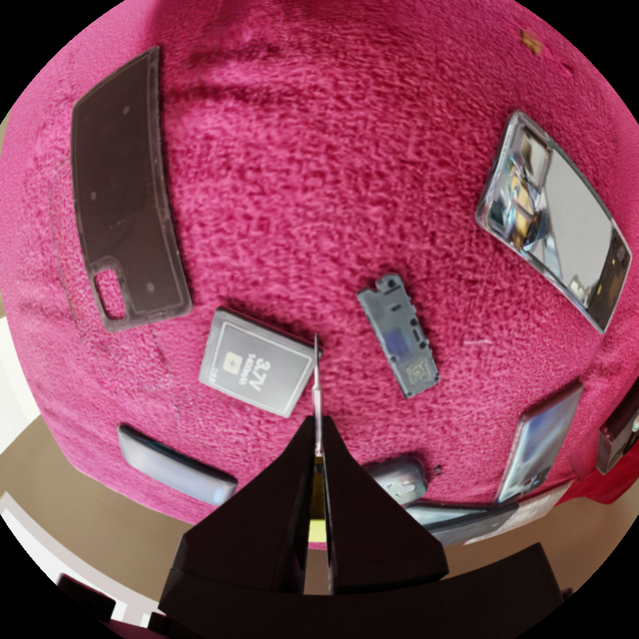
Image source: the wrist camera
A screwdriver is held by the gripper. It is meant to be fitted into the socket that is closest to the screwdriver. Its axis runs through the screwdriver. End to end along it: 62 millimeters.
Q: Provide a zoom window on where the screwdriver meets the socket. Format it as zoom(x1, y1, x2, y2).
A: zoom(260, 400, 360, 500)
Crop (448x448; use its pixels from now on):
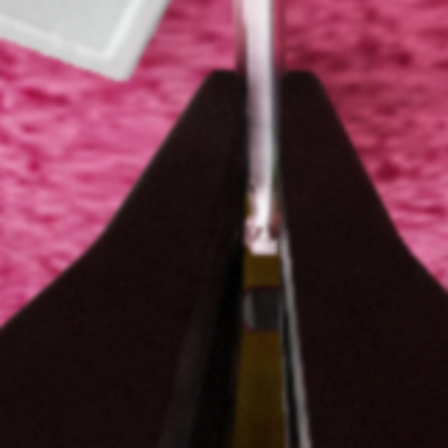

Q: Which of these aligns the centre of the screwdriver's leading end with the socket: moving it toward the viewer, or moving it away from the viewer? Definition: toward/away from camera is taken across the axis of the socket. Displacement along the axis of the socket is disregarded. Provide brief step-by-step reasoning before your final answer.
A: Leading end at (265,242), socket at (264,308)
Gap along the axis ≈ 8.6 mm
Pushed straight in, it lands at (267,290)
Its miss has a component of 18.2 px away from the viewer
Scale that way ≈ 7.1 px/mm
Offset = 18.2 / 7.1 = 2.6 mm
=> Toward

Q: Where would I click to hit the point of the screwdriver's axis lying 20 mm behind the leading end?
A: (261,111)

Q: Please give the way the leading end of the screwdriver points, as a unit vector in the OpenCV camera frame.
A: [0.02, 0.93, 0.36]

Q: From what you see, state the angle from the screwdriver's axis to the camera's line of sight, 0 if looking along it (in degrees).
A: 39

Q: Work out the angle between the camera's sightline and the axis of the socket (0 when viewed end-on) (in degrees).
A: 36

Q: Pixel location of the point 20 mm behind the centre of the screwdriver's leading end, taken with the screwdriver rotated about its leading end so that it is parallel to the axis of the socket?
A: (260,110)

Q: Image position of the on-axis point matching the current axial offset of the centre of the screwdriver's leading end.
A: (262,261)
